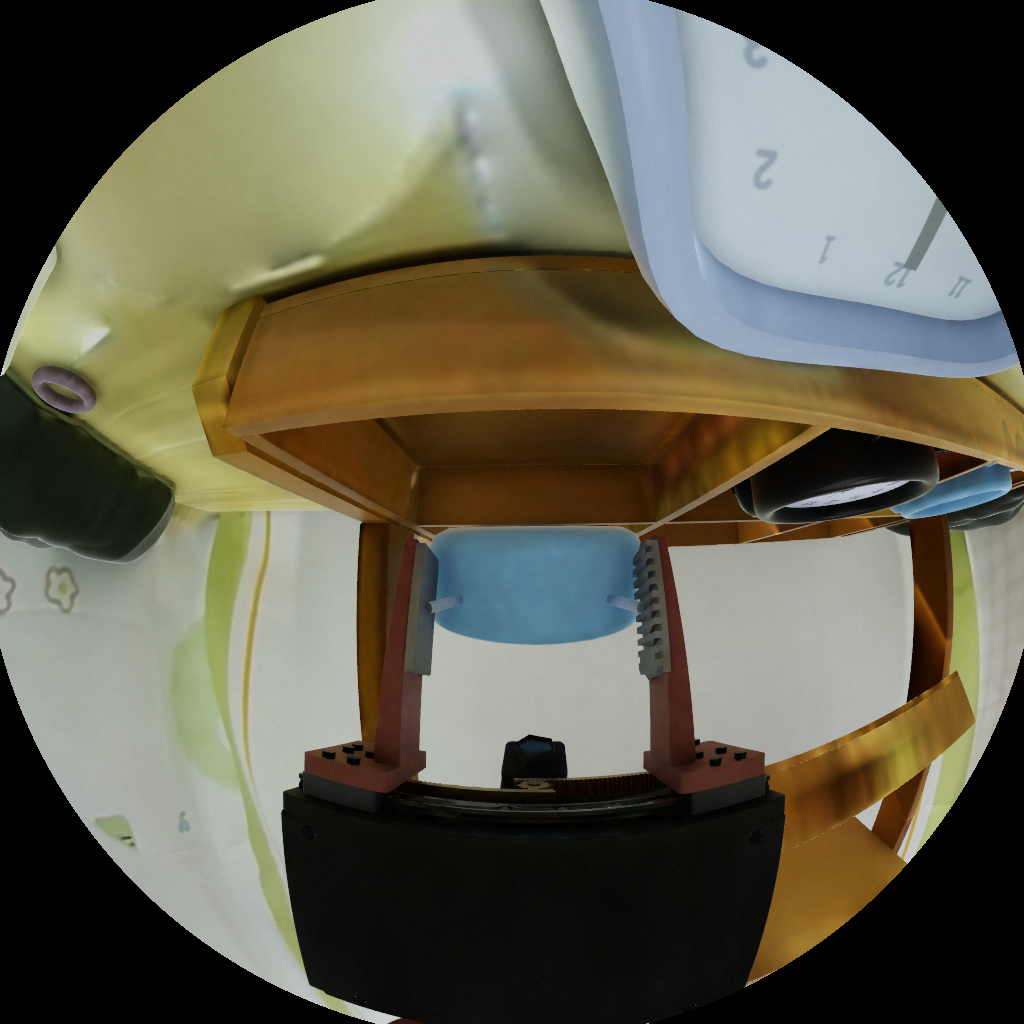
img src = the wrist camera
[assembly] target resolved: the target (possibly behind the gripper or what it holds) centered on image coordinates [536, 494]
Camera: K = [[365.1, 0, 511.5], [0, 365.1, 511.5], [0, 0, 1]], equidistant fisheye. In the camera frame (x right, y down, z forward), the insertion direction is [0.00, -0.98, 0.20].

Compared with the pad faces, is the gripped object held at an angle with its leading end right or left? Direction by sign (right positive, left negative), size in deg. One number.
0
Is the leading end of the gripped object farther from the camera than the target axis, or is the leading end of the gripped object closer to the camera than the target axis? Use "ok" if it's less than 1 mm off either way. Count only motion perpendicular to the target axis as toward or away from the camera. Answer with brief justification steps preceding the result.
Leading end at (535, 528), target at (536, 494)
Gap along the axis ≈ 6.3 mm
Pushed straight in, it lands at (535, 513)
Its miss has a component of 19.4 px farther from the camera
Scale that way ≈ 0.58 px/mm
Offset = 19.4 / 0.58 = 33.4 mm
=> Farther
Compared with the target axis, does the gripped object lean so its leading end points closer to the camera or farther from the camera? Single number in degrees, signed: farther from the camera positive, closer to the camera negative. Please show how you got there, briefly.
If it were straight, the gripped object would be seen about 81° from end-on
It's seen about 89° from end-on
Its rear end leans 89 - 81 = 8° farther from the camera, so its leading end points closer to the camera
=> -8
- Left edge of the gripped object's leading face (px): (444, 528)
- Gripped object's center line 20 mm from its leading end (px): (535, 576)
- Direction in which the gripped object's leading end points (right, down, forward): [-0.01, -1.00, 0.07]
